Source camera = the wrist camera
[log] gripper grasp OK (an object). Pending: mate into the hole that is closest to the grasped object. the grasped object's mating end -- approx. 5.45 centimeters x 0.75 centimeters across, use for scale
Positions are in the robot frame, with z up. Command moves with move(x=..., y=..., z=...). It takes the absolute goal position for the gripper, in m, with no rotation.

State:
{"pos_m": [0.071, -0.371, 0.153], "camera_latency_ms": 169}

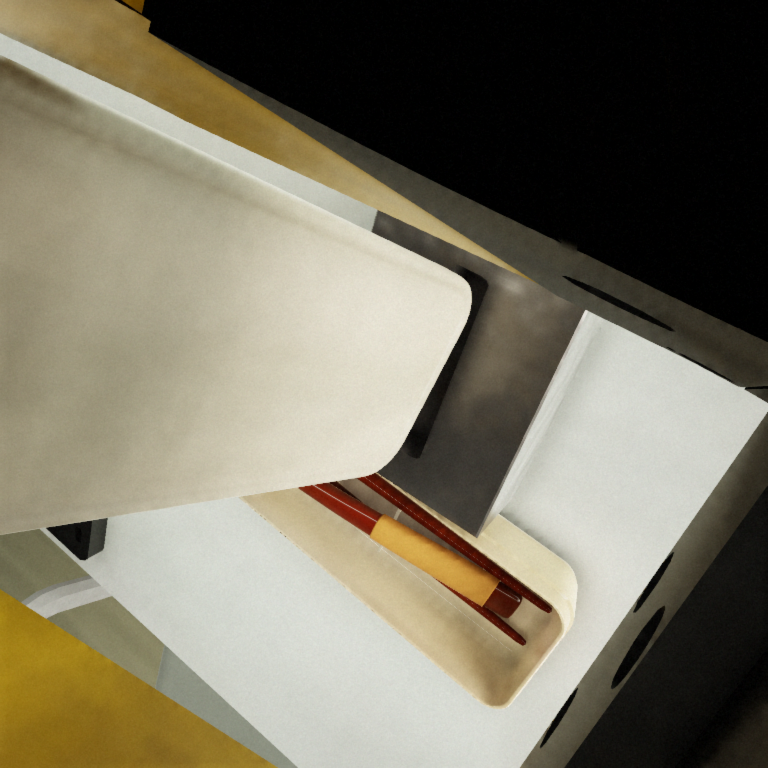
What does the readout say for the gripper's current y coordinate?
-0.371 m
